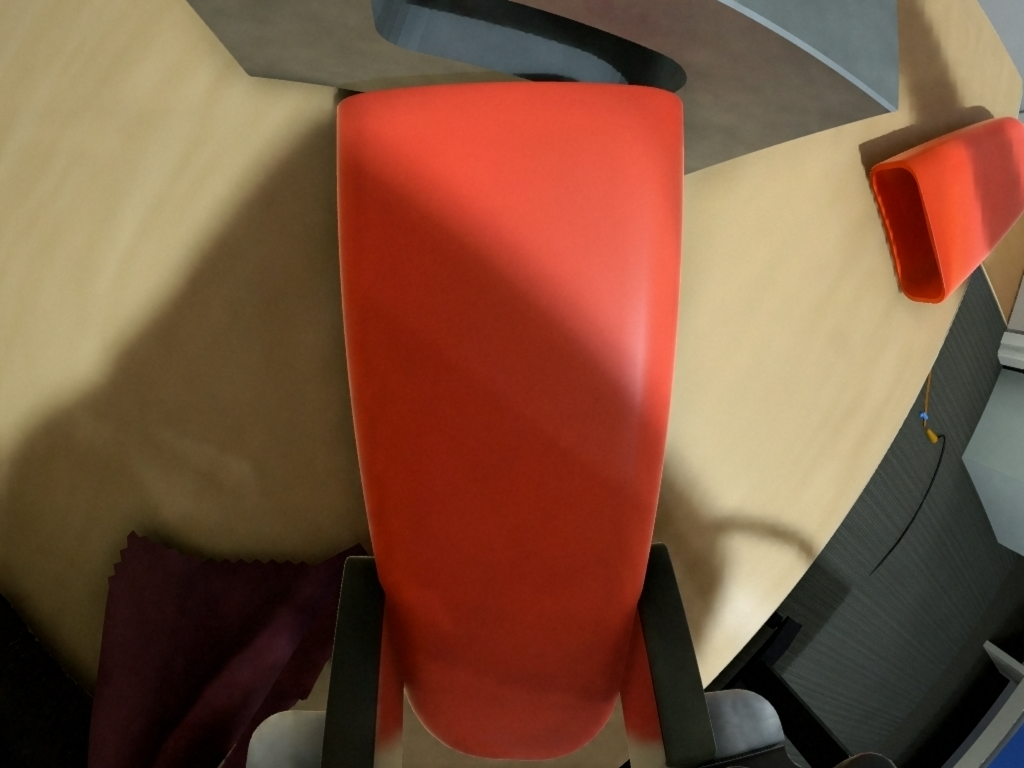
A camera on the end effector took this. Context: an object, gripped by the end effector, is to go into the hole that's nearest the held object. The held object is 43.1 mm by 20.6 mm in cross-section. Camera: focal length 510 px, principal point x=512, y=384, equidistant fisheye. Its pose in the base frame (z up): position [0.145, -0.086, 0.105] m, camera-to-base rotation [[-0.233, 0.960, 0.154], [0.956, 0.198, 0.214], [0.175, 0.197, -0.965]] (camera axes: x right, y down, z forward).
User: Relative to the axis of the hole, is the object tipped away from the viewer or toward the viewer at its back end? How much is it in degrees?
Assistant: away, 6°
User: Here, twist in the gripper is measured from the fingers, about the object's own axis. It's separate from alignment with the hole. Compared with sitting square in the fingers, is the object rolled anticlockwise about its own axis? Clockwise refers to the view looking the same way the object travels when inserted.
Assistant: yes
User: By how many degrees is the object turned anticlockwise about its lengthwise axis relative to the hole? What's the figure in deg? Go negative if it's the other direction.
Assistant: 13
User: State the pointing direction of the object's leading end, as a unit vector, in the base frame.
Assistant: [-0.96, -0.25, 0.08]
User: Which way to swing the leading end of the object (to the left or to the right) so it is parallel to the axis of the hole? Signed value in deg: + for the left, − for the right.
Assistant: -14
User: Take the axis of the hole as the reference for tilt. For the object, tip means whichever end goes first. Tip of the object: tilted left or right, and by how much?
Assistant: Left by 14°
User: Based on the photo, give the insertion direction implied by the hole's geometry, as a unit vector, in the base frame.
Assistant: [-1.00, 0.00, 0.00]
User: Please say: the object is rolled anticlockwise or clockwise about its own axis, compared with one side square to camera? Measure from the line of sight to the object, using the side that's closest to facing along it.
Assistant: anticlockwise
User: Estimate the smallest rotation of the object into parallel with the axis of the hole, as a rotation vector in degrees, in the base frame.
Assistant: [0, -5, -15]
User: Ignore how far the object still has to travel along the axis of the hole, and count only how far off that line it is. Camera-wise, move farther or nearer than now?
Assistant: Farther
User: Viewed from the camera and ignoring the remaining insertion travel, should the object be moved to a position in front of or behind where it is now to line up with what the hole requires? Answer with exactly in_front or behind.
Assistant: behind
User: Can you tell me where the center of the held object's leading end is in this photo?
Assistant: x=509, y=104
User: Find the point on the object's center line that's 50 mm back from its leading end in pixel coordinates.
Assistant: x=510, y=465
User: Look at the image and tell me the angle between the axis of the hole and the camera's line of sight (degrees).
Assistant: 62°
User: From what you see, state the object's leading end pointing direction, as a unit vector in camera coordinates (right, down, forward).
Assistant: [0.00, -0.96, -0.28]
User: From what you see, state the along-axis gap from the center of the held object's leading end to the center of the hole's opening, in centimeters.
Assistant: 1.11 cm
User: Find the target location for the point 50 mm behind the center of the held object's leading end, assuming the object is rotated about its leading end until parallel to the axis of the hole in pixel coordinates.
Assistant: x=422, y=471
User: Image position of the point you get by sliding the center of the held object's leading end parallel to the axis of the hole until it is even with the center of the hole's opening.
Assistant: x=528, y=35
